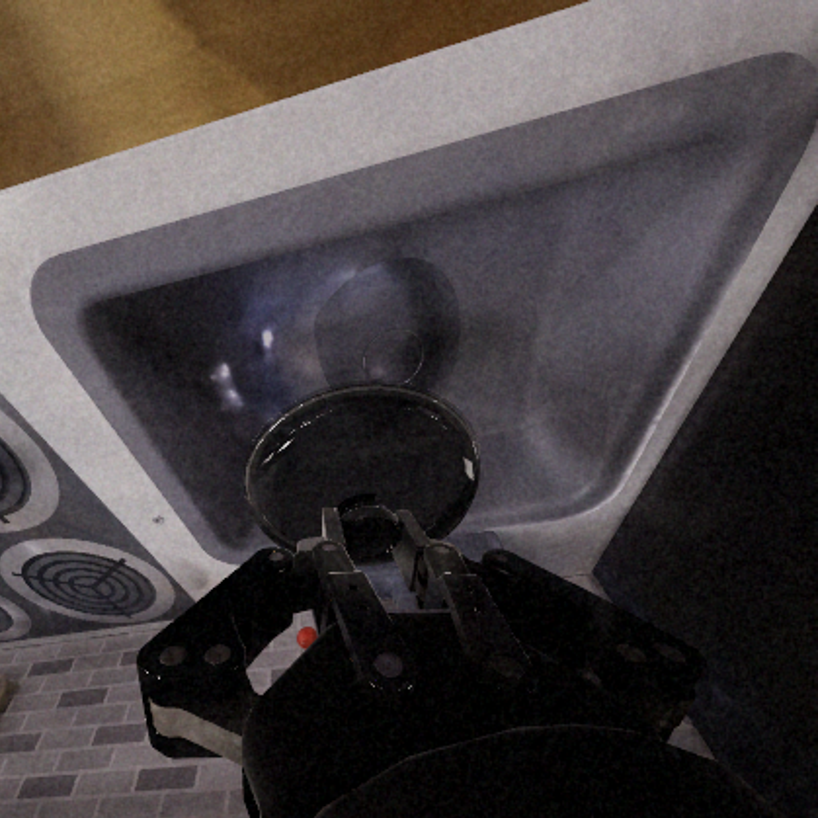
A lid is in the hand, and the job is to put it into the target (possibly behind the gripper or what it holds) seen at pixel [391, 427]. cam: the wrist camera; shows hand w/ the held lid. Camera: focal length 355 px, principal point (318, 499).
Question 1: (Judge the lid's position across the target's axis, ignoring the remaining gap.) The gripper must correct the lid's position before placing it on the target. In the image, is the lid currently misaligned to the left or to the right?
To the left
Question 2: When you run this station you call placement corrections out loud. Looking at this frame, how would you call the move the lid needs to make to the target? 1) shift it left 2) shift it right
2
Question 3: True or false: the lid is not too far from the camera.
False
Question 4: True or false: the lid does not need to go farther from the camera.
True
